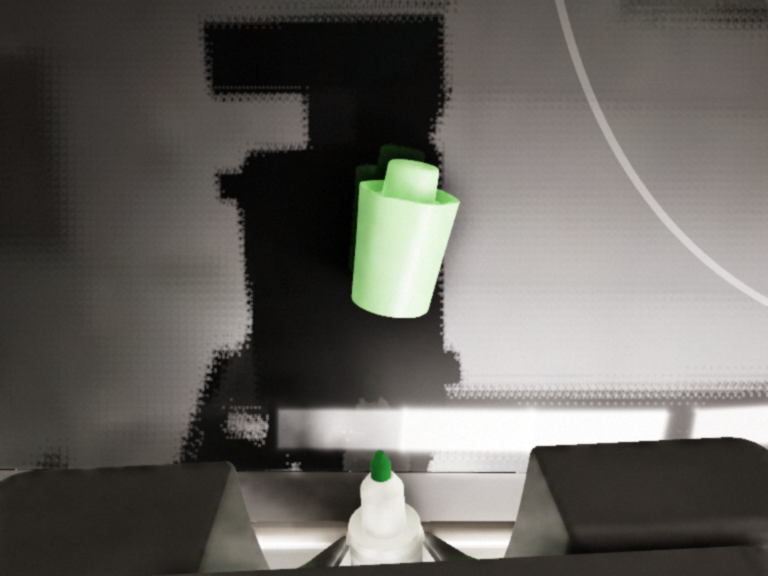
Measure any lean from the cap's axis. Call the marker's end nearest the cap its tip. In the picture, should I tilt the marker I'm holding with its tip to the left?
No
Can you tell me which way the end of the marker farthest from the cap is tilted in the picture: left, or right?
Right
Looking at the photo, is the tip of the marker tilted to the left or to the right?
To the left.
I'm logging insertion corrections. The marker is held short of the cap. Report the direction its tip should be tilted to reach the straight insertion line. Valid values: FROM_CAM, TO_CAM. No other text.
FROM_CAM
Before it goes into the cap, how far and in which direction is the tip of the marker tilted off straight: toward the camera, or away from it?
4.7° toward the camera
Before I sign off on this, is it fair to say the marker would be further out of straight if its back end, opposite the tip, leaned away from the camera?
Yes
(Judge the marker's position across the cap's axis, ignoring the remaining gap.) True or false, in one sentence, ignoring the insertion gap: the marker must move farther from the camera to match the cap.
True, it must move farther from the camera.
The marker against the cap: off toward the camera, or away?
toward the camera
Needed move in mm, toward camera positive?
-6.5 mm
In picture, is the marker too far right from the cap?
Yes
